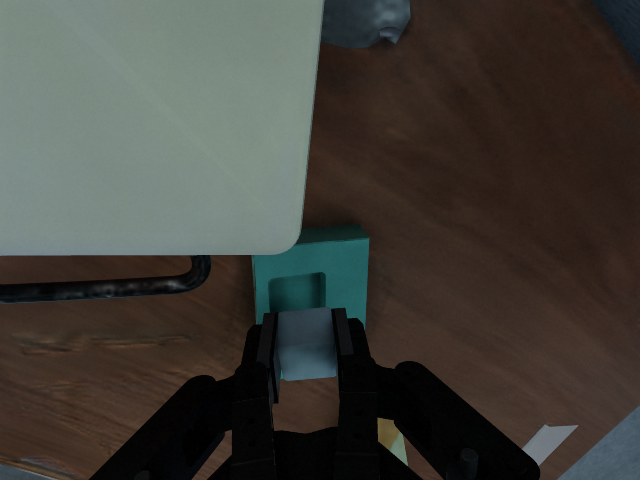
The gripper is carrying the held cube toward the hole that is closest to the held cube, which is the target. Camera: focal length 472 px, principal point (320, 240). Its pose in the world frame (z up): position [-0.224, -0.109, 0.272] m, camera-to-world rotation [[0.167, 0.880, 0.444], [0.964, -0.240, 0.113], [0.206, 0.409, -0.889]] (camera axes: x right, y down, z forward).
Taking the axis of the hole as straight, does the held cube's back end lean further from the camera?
yes

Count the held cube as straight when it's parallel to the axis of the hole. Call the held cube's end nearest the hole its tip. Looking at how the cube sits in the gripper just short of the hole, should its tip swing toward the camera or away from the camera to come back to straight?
Its tip should swing 13° away from the camera.

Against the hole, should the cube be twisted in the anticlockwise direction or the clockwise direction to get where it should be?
clockwise

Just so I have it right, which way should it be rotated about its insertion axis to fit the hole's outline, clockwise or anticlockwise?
Clockwise

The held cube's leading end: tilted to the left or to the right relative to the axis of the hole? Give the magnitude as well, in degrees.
right, 12°

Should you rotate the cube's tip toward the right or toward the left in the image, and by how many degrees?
Toward the left, 12°

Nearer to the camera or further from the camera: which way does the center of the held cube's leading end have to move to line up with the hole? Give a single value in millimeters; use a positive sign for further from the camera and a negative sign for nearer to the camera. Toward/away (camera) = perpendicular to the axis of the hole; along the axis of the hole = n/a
3

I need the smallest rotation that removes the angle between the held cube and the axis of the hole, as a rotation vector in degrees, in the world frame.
[-11, -14, 0]

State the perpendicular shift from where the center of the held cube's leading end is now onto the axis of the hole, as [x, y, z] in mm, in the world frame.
[3.0, 0.0, 0.0]

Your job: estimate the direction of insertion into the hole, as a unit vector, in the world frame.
[0.00, 0.00, -1.00]

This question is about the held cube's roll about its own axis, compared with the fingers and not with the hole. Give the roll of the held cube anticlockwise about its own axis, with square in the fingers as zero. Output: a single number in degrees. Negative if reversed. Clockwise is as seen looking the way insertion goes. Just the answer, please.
1

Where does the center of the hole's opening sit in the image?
(297, 300)

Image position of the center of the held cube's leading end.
(305, 325)

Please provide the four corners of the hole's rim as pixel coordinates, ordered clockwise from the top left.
(267, 277), (325, 271), (325, 322), (270, 328)

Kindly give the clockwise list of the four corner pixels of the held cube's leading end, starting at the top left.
(276, 309), (331, 304), (333, 340), (282, 344)

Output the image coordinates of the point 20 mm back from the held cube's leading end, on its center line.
(306, 361)

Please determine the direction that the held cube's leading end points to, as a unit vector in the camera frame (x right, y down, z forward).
[-0.05, -0.64, 0.76]

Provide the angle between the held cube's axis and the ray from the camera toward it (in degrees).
50°

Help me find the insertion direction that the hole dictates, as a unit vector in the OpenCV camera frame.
[-0.21, -0.41, 0.89]

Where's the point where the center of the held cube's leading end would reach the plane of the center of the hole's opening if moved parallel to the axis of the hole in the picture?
(296, 296)

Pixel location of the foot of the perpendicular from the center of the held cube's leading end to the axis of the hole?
(307, 330)
